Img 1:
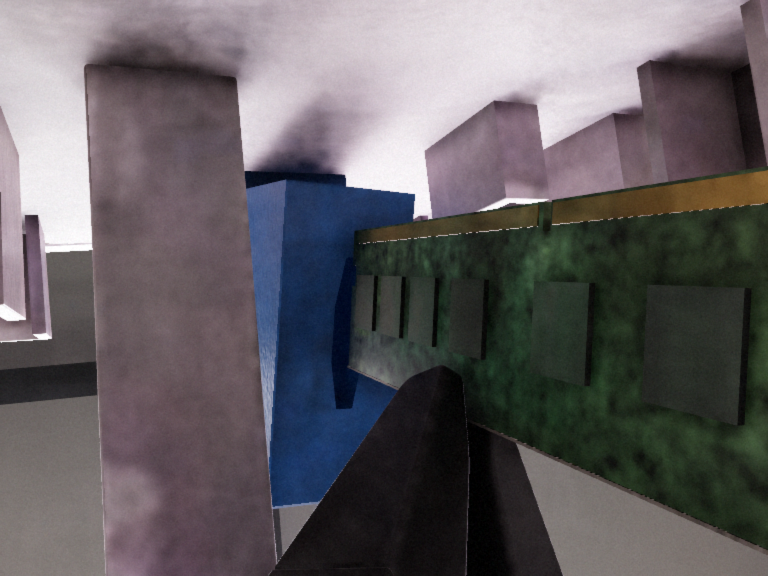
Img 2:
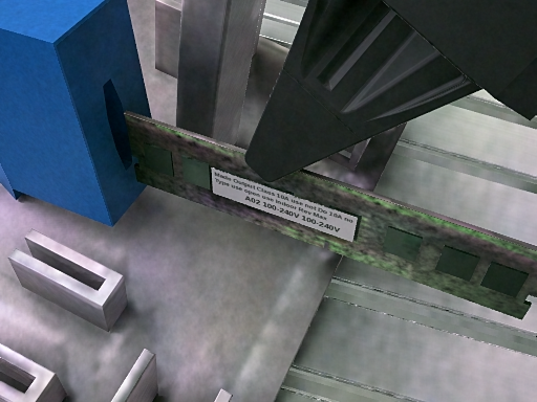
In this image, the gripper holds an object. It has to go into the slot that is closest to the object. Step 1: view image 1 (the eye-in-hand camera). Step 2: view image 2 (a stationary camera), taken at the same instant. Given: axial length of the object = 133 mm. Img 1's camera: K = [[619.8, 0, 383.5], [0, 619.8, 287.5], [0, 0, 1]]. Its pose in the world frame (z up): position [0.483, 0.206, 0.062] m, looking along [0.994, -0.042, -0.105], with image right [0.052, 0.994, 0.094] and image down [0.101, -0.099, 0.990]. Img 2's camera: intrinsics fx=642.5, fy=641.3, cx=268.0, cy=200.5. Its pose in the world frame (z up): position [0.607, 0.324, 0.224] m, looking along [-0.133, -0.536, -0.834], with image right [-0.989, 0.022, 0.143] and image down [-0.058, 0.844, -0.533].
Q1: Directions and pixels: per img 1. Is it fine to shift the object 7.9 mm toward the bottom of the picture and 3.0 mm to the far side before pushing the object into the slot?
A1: Not yet. Tilt the object's rear end 3° toward the bottom of the picture and 3° to the far side, pivoting on its leading end. Then make that move, and push it straight in.

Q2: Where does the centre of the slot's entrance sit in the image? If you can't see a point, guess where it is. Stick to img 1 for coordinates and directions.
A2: (348, 333)

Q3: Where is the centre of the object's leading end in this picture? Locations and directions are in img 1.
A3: (353, 299)

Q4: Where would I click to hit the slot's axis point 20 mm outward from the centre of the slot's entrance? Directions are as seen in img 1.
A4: (384, 349)

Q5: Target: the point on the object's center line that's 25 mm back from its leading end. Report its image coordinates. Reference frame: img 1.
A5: (398, 305)

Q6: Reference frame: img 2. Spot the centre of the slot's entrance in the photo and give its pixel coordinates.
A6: (119, 126)

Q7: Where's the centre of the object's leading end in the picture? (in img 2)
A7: (131, 147)

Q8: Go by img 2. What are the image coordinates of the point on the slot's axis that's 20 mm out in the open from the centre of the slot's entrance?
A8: (171, 143)

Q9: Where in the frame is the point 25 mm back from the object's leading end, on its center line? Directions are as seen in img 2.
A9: (198, 170)

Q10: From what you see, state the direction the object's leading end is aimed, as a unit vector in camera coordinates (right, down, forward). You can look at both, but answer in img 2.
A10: [-0.92, -0.32, 0.24]

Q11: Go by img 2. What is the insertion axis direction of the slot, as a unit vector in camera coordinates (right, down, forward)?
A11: [-0.90, -0.30, 0.31]

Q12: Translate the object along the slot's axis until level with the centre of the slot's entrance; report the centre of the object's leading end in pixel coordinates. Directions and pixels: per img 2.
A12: (124, 145)

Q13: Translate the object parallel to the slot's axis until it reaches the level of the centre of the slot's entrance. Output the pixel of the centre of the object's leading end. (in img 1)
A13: (349, 298)

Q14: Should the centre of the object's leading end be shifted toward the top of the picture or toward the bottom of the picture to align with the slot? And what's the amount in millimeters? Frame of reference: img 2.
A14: 5.1 mm up

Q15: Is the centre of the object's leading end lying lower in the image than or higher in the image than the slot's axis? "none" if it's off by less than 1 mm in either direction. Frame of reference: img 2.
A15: lower
